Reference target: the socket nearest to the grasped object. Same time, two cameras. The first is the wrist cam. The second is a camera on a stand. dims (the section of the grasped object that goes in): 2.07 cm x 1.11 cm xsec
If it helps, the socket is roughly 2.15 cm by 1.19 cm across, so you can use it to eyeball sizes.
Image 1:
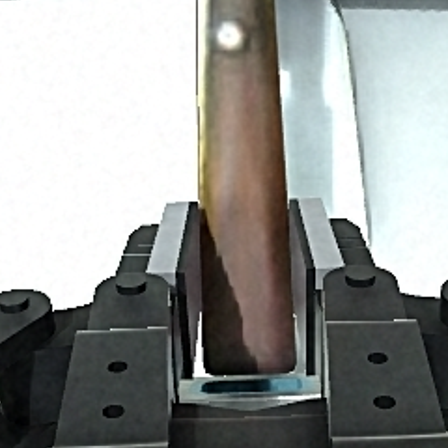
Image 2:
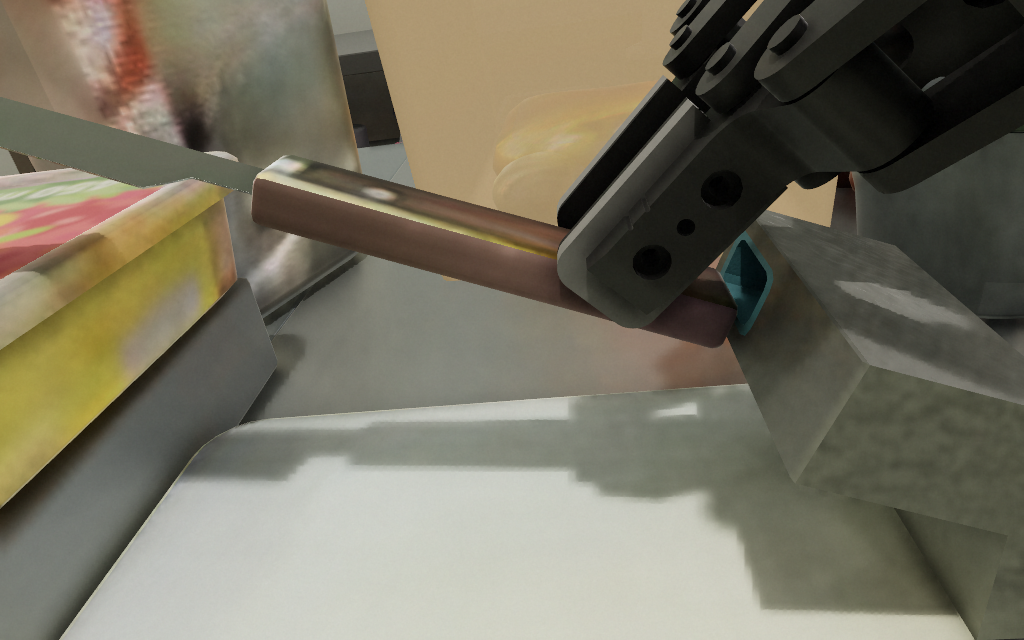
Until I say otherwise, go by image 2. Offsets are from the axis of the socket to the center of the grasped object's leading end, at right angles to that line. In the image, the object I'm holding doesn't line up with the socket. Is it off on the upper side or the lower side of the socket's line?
lower
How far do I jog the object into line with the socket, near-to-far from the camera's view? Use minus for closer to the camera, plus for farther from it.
-2 mm
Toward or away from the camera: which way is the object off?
Away from the camera
